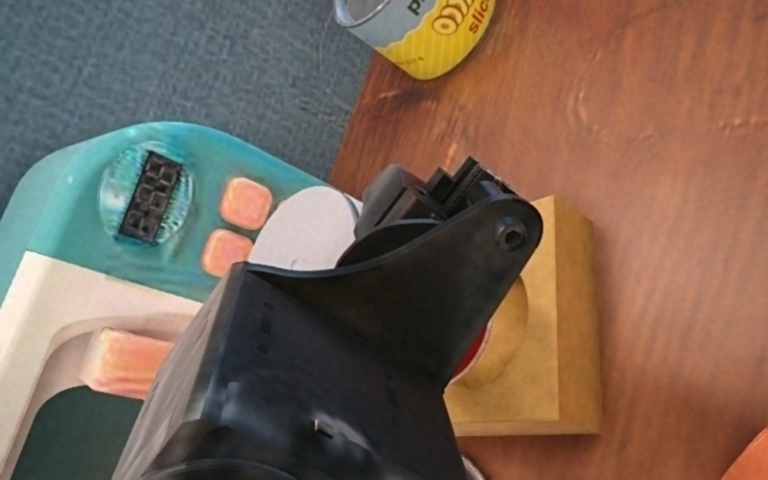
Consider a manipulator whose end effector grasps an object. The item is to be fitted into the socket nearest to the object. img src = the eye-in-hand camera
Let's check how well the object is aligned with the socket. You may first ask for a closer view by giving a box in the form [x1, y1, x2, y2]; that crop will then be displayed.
[230, 50, 660, 480]
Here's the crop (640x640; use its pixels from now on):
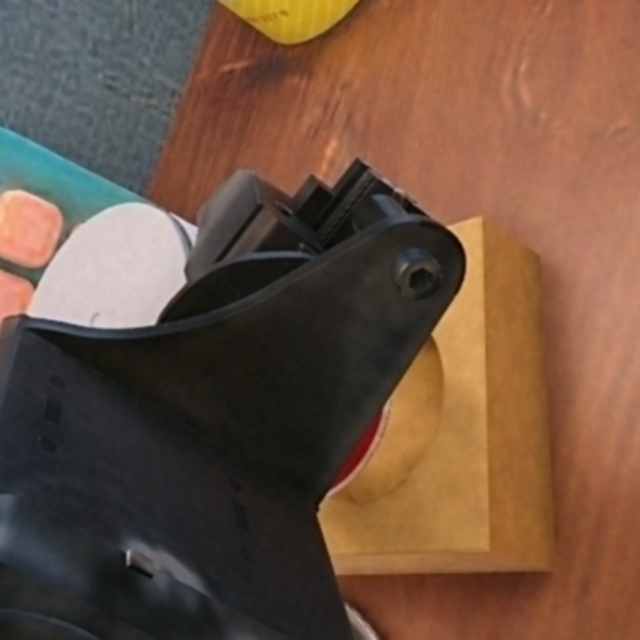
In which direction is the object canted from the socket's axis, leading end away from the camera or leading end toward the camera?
away
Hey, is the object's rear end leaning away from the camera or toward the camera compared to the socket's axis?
toward
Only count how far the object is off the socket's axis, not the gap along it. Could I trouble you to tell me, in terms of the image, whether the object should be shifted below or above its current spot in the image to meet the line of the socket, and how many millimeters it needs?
Above, 4.4 mm
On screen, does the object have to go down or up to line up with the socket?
Up
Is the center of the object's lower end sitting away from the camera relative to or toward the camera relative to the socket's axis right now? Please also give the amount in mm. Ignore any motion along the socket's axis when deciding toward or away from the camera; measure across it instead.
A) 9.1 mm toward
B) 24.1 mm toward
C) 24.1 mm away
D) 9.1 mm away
A
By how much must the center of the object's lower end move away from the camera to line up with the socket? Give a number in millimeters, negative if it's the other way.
+9.1
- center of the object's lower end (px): (307, 401)
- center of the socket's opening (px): (356, 400)
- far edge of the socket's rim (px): (290, 374)
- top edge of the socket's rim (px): (393, 304)
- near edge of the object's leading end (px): (386, 433)
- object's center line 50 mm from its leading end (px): (137, 337)
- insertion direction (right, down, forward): [0.72, 0.34, 0.61]
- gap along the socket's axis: 24.0 mm
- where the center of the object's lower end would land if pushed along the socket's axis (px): (376, 428)
